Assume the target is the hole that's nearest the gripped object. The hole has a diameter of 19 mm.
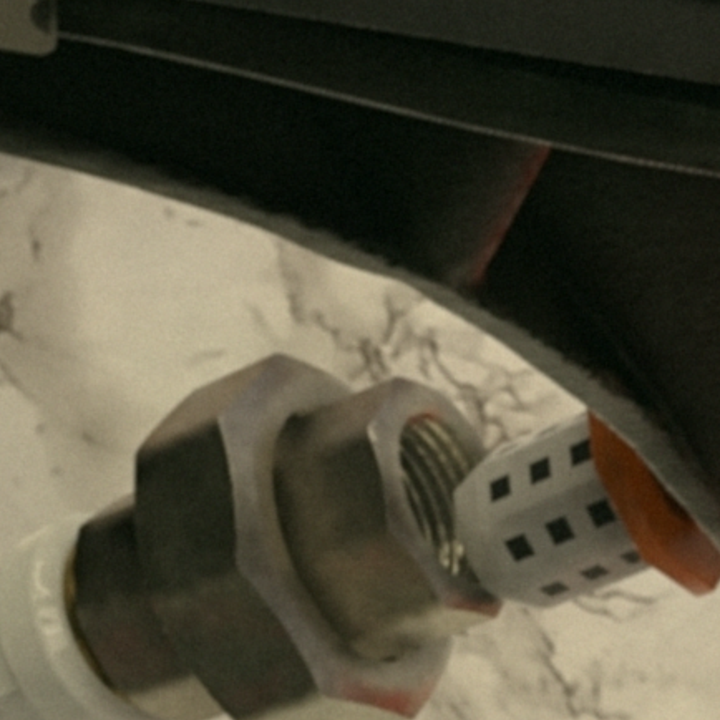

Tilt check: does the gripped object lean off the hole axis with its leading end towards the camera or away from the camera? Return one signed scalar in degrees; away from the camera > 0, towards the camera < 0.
+2
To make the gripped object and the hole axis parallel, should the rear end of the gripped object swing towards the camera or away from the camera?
away
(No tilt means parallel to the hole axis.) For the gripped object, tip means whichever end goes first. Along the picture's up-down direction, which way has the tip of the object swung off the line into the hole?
Downward
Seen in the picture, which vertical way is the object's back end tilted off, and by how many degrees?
Up, 3°
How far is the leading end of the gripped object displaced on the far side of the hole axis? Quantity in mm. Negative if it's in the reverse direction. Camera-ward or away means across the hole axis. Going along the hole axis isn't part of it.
+3.8
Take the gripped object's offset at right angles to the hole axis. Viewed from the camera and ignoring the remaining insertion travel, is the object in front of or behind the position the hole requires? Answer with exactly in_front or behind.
behind
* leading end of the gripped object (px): [493, 541]
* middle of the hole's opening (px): [454, 495]
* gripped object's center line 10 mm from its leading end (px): [569, 508]
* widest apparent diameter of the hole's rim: 180 px
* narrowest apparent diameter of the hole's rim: 80 px
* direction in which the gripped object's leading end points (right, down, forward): [-0.83, 0.31, 0.46]
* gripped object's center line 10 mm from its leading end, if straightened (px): [572, 512]
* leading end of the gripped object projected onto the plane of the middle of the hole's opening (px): [489, 542]
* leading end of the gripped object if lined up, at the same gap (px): [458, 494]
